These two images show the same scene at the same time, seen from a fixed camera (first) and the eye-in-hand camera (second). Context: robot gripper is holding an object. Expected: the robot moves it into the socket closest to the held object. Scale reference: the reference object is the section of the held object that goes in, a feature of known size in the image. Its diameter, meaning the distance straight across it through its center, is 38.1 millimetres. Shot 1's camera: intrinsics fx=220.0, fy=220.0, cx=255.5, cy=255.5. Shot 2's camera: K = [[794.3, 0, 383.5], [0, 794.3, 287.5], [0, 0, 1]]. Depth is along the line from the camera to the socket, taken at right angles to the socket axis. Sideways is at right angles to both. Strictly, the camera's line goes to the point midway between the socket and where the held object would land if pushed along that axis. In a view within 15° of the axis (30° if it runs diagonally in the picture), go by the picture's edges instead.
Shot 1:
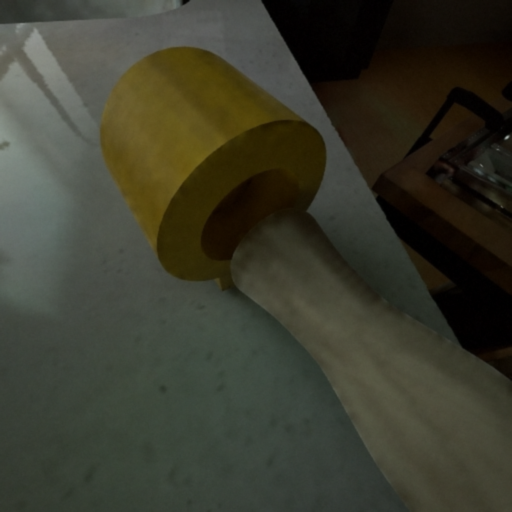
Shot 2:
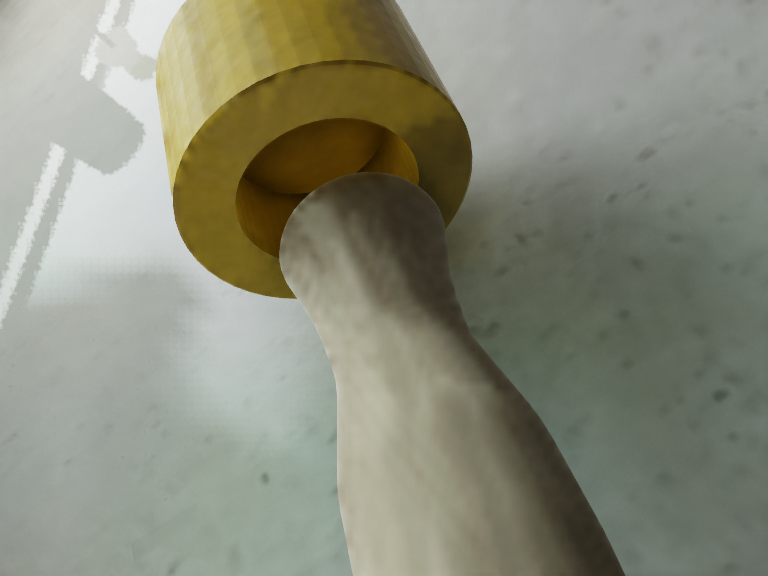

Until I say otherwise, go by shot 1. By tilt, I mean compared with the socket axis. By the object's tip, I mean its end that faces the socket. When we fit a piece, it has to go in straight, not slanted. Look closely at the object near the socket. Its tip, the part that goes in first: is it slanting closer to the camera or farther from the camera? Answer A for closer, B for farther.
B
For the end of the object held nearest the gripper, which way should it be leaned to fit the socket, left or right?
left
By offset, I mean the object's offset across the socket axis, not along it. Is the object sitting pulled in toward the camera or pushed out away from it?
Pushed out away from the camera, 7.2 mm.
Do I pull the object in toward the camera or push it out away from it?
Pull it in toward the camera, 7.2 mm.
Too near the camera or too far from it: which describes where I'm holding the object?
Too far from it.
